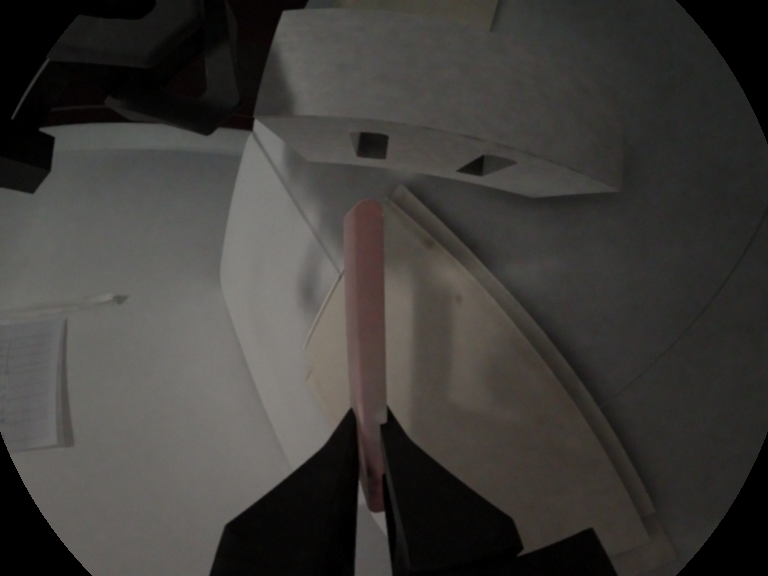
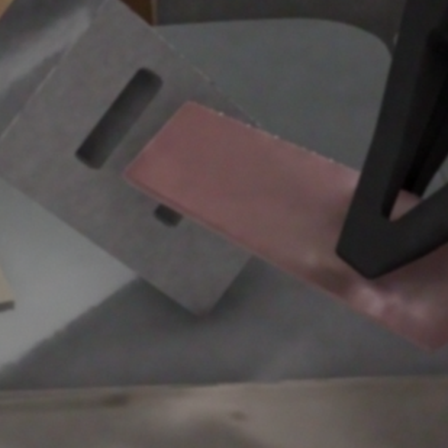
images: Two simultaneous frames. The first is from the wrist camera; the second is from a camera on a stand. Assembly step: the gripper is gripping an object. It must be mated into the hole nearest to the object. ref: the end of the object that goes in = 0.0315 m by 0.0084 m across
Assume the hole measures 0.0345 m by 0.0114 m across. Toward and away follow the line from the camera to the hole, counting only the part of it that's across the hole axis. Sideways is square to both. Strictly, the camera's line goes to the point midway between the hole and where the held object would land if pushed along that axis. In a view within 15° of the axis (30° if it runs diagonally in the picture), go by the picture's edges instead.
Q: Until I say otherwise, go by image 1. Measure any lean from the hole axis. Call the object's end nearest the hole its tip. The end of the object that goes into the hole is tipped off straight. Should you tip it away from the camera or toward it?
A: toward

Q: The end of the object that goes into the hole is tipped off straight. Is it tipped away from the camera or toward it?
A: away

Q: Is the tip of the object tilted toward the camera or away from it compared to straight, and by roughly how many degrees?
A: Away from the camera, 8°

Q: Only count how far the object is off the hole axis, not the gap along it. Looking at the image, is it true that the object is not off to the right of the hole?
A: Yes

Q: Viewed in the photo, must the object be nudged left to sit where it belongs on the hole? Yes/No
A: No

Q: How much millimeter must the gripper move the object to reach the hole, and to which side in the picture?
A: 0.8 mm to the right

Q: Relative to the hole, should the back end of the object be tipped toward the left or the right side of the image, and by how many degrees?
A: Toward the left side, 7 degrees

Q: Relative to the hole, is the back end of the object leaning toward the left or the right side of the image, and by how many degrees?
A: Toward the right side, 7 degrees
